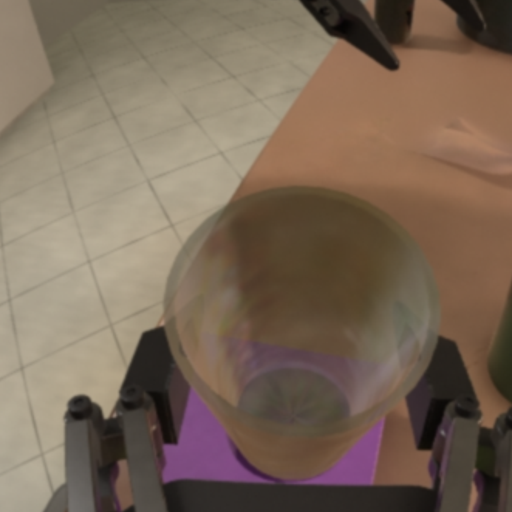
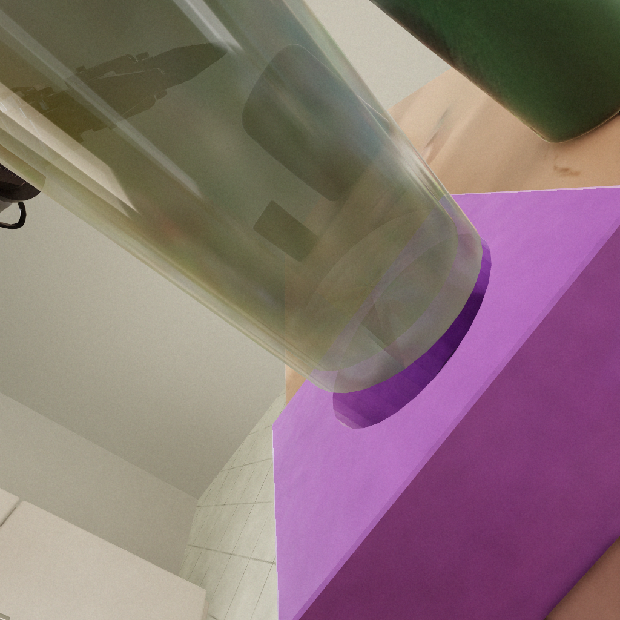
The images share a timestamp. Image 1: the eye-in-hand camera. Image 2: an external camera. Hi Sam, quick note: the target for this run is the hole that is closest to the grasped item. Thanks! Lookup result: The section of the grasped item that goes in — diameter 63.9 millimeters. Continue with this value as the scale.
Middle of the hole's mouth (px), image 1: [288, 422]
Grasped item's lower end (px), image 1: [293, 418]
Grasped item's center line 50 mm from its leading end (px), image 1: [295, 390]
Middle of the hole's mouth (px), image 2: [401, 326]
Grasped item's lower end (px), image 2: [381, 298]
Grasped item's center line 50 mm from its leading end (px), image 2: [251, 171]
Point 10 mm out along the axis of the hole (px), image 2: [375, 307]
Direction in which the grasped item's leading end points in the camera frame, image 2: [0.69, 0.59, 0.41]
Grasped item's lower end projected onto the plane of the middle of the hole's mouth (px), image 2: [410, 319]
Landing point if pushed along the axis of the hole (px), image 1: [294, 427]
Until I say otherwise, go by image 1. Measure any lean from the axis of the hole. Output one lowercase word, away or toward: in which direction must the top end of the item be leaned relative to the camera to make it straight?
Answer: away
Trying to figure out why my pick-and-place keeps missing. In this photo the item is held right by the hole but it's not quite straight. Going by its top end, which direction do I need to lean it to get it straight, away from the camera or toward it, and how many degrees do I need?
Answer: Away from the camera, 13°
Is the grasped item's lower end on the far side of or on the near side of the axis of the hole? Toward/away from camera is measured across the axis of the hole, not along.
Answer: Near side
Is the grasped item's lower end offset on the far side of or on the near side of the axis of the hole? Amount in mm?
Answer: Near side, 3 mm
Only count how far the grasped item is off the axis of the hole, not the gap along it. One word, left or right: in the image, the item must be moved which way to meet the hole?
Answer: left
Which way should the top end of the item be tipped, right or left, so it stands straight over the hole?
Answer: It should be tipped left.
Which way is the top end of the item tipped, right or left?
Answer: It's tipped right.
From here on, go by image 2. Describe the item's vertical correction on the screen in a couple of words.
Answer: Move it down
